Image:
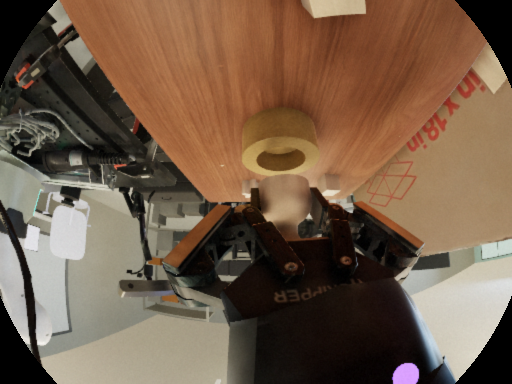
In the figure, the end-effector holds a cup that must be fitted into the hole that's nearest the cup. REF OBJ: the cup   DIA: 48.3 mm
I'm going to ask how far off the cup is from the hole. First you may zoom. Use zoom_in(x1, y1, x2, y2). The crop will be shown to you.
zoom_in(180, 80, 350, 250)
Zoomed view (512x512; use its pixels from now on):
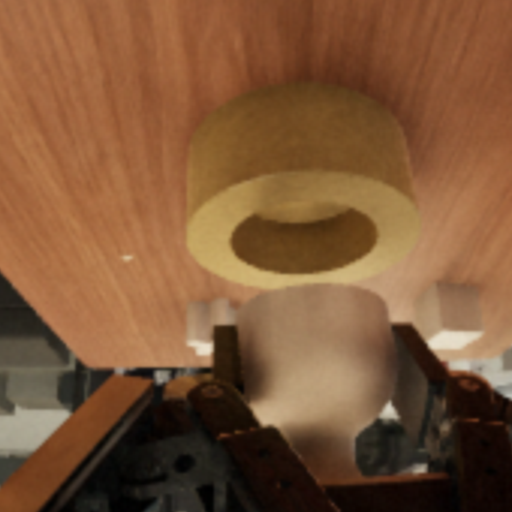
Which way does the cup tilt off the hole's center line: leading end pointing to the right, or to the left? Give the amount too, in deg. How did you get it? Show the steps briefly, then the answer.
Leading end at (311, 315)
30 mm back along its center line: (317, 413)
If it were straight, that would be at (316, 413)
The difference has a component of 0.6 px to the right
At about 3.52 px/mm, that's 0.6 / 3.52 = 0.2 mm
Its tail end leans asin(0.2 / 30) = 0° that way
Answer: 0°
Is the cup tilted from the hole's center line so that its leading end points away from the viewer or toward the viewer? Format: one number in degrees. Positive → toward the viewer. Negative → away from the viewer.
0
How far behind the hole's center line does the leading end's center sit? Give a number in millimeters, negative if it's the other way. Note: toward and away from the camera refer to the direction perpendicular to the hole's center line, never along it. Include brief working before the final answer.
Leading end at (311, 315), hole at (304, 241)
Gap along the axis ≈ 32.2 mm
Pushed straight in, it lands at (305, 223)
Its miss has a component of 18.6 px toward the viewer
Scale that way ≈ 1.5 px/mm
Offset = 18.6 / 1.5 = 12.4 mm
Answer: -12.4
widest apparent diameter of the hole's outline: 148 px
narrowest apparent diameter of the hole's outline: 73 px
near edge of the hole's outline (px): (301, 201)
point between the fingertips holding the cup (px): (310, 350)
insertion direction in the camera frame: [-0.01, -0.94, 0.34]
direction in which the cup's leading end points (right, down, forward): [-0.01, -0.94, 0.34]
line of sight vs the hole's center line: 61°
